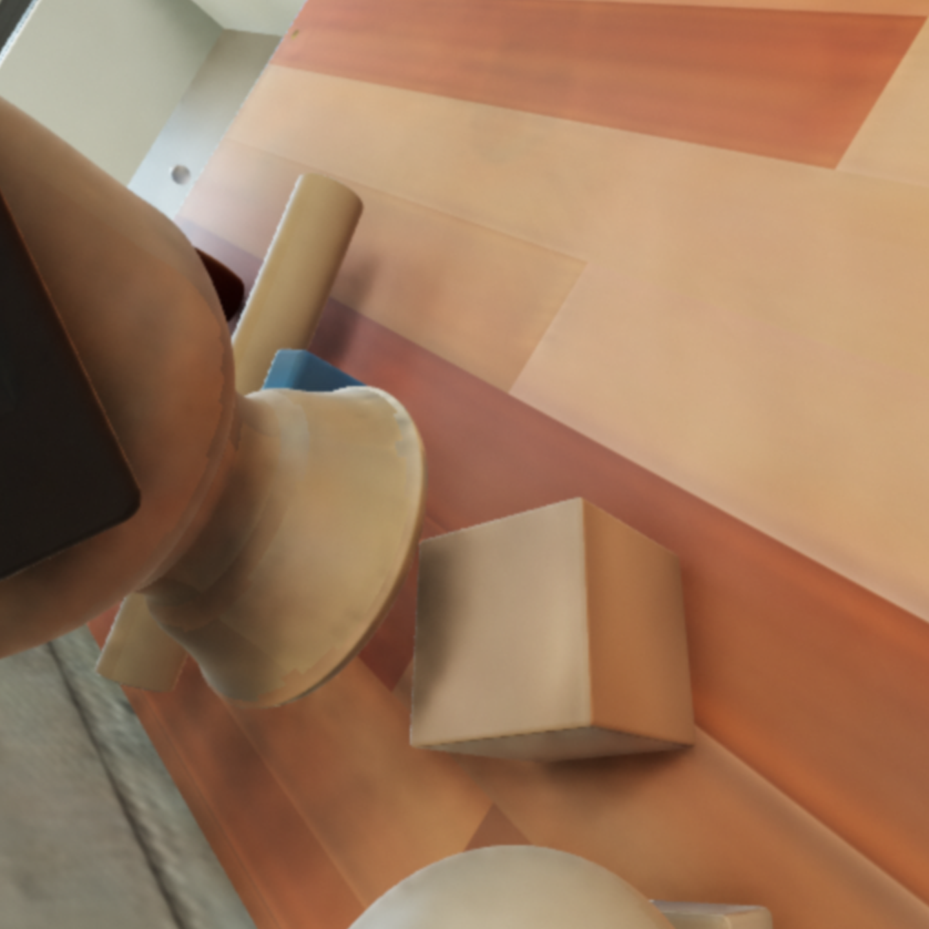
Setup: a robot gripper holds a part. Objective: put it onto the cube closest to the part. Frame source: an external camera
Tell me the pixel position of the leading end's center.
(312, 542)

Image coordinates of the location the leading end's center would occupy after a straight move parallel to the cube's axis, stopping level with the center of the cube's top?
(421, 581)

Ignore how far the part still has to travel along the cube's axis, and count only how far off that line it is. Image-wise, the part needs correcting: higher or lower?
Lower

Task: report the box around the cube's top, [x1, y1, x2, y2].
[406, 494, 589, 746]

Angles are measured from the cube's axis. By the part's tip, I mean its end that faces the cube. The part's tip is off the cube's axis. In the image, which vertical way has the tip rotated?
Down

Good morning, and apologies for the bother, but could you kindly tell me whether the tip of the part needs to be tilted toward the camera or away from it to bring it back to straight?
Away

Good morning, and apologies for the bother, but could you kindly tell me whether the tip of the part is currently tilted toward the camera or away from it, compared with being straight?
Toward

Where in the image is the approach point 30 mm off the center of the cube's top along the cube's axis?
(317, 562)

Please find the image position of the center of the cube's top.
(494, 621)

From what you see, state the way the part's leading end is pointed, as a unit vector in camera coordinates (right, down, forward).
[0.58, 0.39, 0.71]

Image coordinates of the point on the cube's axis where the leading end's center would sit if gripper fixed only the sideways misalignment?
(387, 585)

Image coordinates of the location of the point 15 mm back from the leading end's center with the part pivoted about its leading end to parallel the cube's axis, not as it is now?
(206, 505)

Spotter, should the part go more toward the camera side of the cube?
Yes

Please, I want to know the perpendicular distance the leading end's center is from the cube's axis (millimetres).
15.5
